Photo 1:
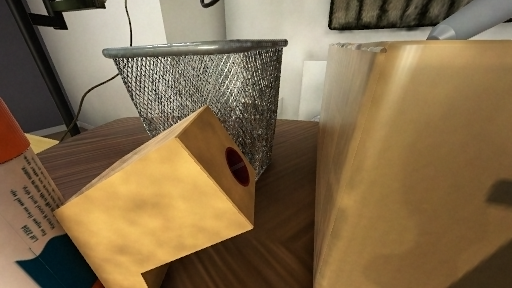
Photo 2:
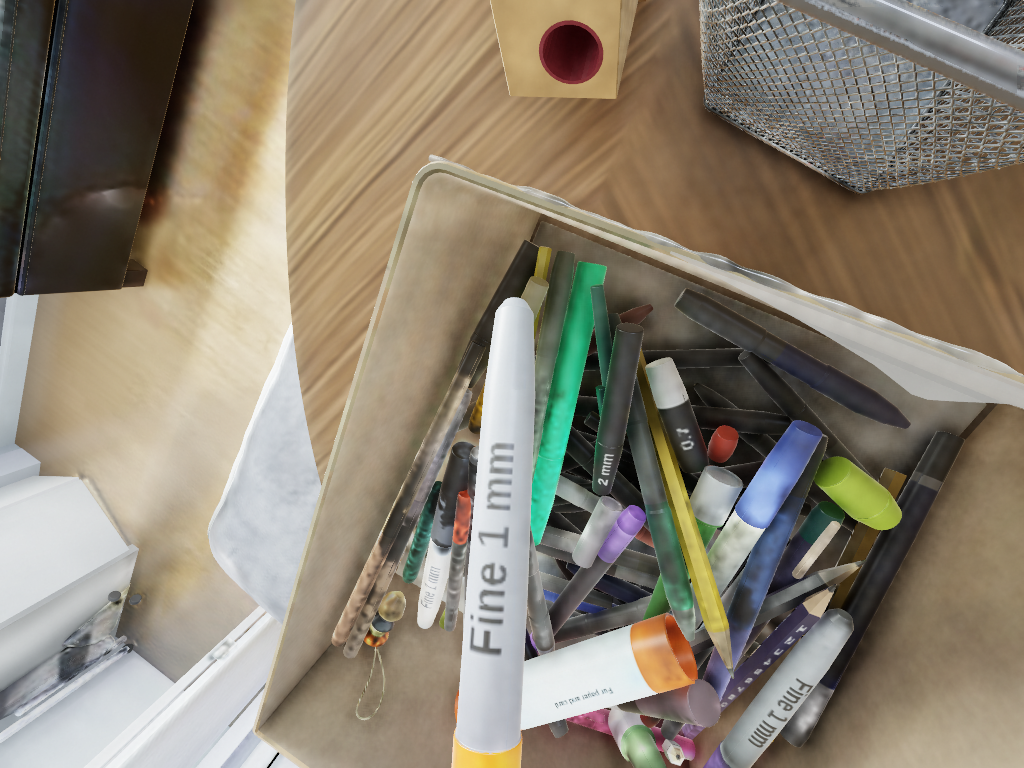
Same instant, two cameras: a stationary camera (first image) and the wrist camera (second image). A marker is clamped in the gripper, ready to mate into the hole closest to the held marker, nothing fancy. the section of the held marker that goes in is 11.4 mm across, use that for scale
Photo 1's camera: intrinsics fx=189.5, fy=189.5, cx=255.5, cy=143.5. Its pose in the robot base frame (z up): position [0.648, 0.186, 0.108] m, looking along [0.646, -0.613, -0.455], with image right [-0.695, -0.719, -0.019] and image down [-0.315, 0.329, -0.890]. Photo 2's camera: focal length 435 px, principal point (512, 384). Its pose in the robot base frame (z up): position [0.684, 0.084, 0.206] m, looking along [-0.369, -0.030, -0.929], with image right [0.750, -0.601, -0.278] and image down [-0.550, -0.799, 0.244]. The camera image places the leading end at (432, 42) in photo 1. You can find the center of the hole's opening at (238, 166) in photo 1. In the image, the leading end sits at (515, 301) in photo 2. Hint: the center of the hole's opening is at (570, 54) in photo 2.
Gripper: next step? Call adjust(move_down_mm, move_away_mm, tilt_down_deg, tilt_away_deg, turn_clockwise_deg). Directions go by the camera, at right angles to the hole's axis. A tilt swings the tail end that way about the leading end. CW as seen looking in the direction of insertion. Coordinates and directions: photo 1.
adjust(7.3, -0.9, 3, -10, 0)
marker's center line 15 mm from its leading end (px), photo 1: (476, 17)
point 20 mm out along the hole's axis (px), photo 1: (279, 145)
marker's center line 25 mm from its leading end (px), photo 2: (508, 408)
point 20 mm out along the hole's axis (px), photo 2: (556, 111)
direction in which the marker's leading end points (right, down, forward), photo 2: [0.06, -0.97, 0.23]
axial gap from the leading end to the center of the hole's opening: 79.9 mm
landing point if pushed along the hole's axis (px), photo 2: (583, 31)
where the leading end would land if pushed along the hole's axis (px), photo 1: (231, 150)
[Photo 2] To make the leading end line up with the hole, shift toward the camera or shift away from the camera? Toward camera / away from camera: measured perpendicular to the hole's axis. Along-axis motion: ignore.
away
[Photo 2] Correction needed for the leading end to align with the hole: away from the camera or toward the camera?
away
